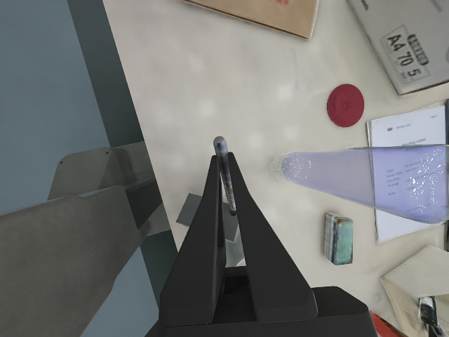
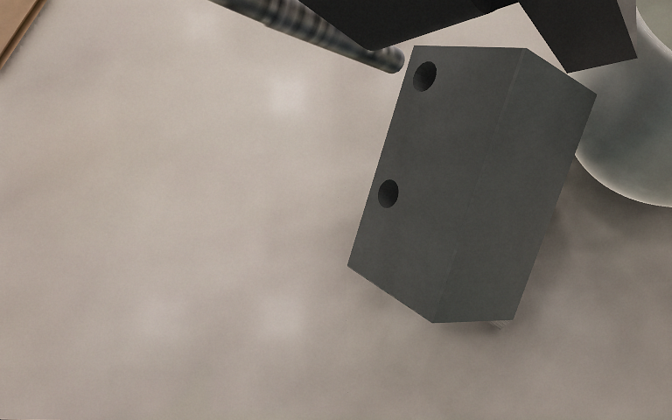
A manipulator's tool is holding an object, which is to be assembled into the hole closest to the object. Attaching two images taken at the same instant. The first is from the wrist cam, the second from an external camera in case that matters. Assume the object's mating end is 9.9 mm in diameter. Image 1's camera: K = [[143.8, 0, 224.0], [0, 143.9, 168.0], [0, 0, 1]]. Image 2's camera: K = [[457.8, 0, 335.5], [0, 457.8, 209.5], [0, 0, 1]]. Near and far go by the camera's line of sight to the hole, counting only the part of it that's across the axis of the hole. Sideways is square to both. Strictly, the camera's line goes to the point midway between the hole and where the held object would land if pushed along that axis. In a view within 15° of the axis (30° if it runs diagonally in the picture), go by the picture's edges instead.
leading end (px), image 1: (233, 208)
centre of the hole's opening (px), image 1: (233, 212)
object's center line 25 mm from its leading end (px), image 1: (232, 201)
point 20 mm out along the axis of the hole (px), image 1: (231, 207)
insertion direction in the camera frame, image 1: [0.13, 0.52, 0.84]
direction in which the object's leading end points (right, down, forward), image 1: [0.12, 0.56, 0.82]
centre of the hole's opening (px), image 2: (424, 76)
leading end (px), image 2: (397, 62)
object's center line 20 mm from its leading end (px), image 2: (351, 42)
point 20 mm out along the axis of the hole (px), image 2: (383, 57)
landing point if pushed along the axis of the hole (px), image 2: (420, 73)
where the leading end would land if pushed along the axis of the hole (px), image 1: (234, 210)

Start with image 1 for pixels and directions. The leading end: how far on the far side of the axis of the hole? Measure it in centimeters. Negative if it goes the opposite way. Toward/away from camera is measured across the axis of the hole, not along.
0.2

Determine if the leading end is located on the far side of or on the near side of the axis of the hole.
far side

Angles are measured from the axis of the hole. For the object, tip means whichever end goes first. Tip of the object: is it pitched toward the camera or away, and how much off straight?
Toward, 2°

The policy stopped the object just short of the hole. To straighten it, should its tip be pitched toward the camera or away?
Its tip should be pitched away from the camera.

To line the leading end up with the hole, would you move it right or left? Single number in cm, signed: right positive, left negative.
-0.2

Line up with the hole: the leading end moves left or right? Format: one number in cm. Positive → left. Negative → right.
0.2

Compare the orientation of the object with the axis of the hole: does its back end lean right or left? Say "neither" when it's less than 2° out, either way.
neither

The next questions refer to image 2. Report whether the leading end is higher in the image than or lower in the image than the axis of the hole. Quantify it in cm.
0.0 cm
